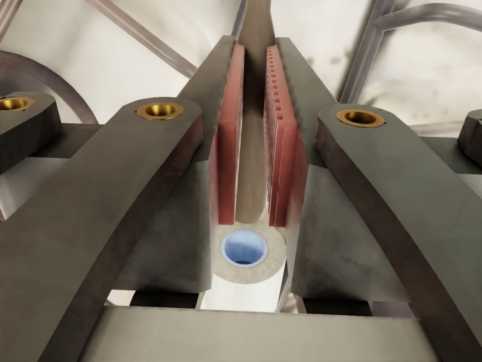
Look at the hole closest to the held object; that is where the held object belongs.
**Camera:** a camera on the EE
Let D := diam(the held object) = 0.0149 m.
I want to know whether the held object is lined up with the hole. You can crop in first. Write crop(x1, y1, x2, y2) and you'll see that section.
crop(150, 90, 360, 300)
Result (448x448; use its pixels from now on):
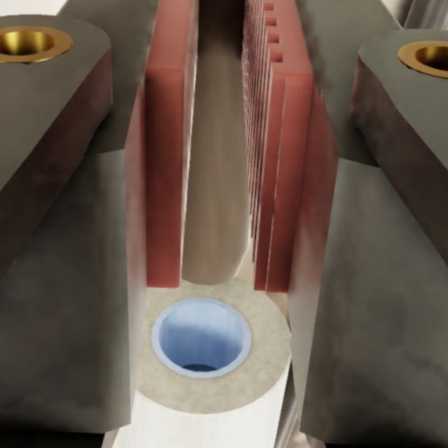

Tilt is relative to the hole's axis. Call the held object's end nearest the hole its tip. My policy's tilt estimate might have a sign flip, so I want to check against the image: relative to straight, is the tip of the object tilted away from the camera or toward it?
The tip is tilted toward the camera.

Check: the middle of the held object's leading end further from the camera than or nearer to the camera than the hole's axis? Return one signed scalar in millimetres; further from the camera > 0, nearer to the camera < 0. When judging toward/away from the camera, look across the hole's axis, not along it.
2.0
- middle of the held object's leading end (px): (205,271)
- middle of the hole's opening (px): (201,335)
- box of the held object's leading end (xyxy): [172, 254, 238, 290]
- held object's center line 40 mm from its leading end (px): (218,58)
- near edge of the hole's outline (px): (199,372)
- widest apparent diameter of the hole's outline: 86 px
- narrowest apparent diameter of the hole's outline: 69 px
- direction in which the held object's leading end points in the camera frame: [-0.04, 0.90, 0.44]
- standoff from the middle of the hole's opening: 16.2 mm
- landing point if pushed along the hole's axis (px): (201,327)
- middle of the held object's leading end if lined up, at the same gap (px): (205,279)
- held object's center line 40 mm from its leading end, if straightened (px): (217,87)
